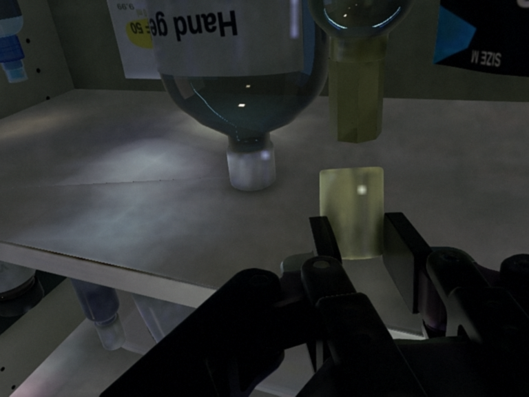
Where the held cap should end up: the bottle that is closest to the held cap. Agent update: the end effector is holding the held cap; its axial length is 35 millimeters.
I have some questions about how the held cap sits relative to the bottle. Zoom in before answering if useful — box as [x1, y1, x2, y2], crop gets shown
[240, 90, 420, 270]
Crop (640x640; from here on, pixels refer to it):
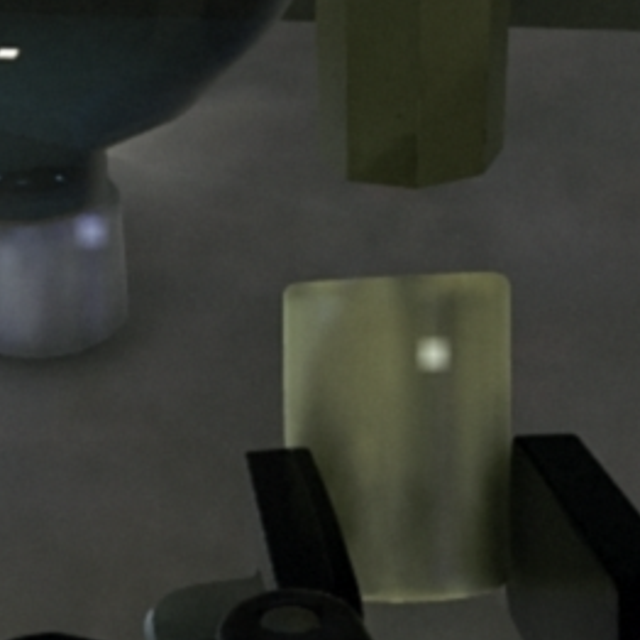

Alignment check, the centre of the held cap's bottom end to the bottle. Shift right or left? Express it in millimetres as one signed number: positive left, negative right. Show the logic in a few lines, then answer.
Leading end at [394, 277], bottle at [410, 153]
Gap along the axis ≈ 10.0 mm
Pushed straight on, it lands at [395, 194]
Its miss has a component of 14.7 px left
Scale that way ≈ 9.1 px/mm
Offset = 14.7 / 9.1 = 1.6 mm
Answer: -1.6

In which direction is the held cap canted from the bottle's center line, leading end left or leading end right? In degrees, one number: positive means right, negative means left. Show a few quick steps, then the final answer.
Leading end at [394, 277]
30 mm back along its center line: [404, 544]
If it were straight, that would be at [392, 499]
The difference has a component of 12.6 px right
At about 8.68 px/mm, that's 12.6 / 8.68 = 1.5 mm
Its rear end leans asin(1.5 / 30) = 3° that way, so its leading end points left
Answer: -3

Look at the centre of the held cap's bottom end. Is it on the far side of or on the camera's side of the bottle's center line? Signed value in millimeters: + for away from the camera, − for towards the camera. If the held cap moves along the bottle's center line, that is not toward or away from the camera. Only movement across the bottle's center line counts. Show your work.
Leading end at [394, 277], bottle at [410, 153]
Gap along the axis ≈ 10.0 mm
Pushed straight on, it lands at [395, 194]
Its miss has a component of 41.1 px towards the camera
Scale that way ≈ 3.46 px/mm
Offset = 41.1 / 3.46 = 11.9 mm
Answer: -11.9

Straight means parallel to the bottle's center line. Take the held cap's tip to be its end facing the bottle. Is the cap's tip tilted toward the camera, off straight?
No.

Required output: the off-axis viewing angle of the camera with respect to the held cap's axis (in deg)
89

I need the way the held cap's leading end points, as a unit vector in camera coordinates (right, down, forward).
[-0.05, -1.00, -0.04]
